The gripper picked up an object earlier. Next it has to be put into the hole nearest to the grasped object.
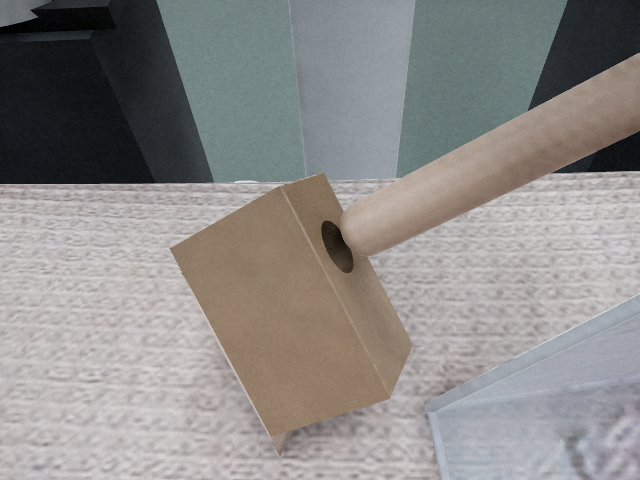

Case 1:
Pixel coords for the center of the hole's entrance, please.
[337, 246]

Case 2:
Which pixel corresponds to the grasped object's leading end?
[348, 237]

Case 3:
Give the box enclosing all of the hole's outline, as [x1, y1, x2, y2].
[321, 220, 353, 273]

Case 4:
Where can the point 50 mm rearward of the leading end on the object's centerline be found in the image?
[524, 149]

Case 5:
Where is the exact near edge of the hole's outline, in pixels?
[327, 251]

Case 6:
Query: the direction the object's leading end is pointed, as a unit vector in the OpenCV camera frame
[-0.81, 0.41, 0.43]

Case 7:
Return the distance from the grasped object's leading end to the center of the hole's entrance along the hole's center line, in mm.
5 mm

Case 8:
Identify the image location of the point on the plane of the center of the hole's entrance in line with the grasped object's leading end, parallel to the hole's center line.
[333, 244]

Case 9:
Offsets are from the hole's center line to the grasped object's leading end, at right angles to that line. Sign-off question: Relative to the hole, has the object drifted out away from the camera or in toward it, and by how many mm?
In toward the camera, 2 mm

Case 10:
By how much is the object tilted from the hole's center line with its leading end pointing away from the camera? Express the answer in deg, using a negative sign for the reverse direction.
+1
